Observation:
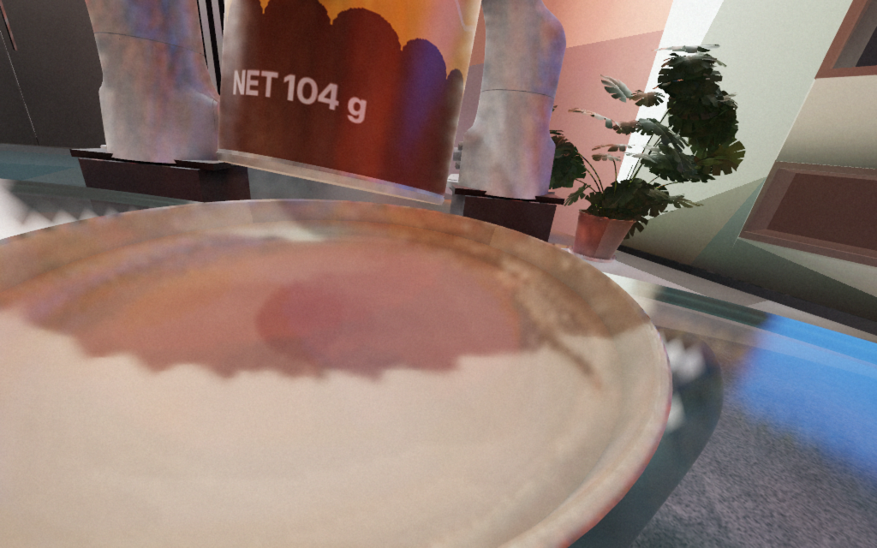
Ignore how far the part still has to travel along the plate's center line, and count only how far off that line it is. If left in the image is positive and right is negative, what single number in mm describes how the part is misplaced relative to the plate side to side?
+2 mm
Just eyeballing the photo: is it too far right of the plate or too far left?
It's too far left.
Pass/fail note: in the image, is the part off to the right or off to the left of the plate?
Off to the left
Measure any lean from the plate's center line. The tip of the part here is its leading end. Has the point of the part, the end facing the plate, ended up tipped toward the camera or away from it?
Toward the camera
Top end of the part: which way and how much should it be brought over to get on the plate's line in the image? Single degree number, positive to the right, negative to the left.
-7°
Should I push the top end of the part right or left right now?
Left
